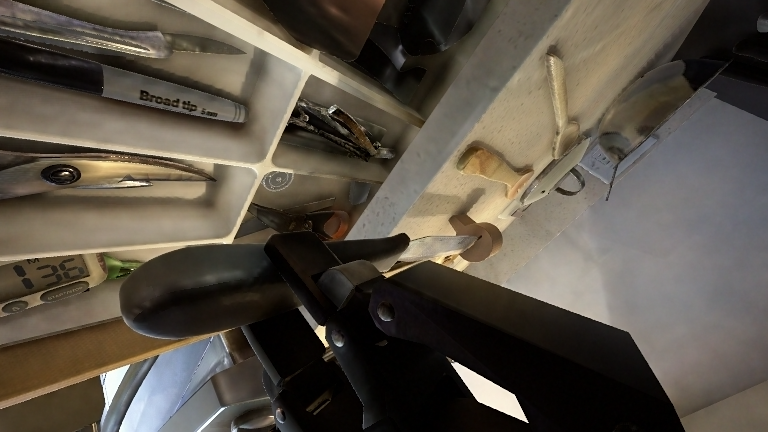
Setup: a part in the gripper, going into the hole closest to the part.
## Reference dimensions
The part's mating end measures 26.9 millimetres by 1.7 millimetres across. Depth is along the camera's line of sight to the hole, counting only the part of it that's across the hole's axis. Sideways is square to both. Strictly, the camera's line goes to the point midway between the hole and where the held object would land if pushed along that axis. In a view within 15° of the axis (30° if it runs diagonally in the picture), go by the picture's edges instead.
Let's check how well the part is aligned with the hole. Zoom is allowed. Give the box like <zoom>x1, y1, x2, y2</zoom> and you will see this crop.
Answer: <zoom>420, 200, 520, 300</zoom>
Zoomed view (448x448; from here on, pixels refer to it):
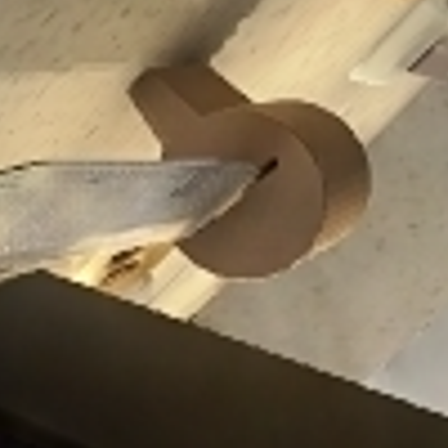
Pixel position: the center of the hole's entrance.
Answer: (236,195)
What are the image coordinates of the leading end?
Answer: (230,196)
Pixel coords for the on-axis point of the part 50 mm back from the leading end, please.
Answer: (152,212)
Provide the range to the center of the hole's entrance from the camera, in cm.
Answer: 32.4 cm
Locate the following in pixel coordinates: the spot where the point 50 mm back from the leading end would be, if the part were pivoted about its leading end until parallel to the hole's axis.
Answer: (155,223)
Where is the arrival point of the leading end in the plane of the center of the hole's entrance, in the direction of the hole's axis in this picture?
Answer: (235,195)
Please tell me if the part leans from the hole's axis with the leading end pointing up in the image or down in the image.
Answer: Down
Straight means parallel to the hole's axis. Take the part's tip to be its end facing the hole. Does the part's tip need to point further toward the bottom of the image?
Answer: No
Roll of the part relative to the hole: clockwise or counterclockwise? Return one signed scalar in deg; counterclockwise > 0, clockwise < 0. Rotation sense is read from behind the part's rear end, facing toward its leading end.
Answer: 6
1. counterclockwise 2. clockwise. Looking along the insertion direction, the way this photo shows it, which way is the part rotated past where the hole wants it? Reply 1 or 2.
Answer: 1
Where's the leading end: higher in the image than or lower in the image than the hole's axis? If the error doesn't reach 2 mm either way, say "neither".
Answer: neither
